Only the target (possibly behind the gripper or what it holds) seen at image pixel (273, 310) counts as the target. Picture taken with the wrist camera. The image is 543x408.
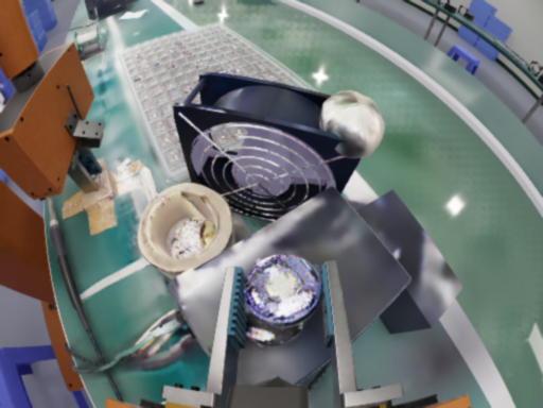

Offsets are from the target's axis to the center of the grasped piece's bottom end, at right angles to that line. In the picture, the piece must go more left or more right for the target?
More left

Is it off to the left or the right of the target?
right

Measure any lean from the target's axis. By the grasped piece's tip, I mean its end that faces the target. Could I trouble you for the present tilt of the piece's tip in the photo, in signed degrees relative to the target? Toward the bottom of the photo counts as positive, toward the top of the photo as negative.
+11°

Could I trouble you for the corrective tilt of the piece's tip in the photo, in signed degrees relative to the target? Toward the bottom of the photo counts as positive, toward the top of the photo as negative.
-11°

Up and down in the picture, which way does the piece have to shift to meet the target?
Down

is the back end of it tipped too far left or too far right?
left
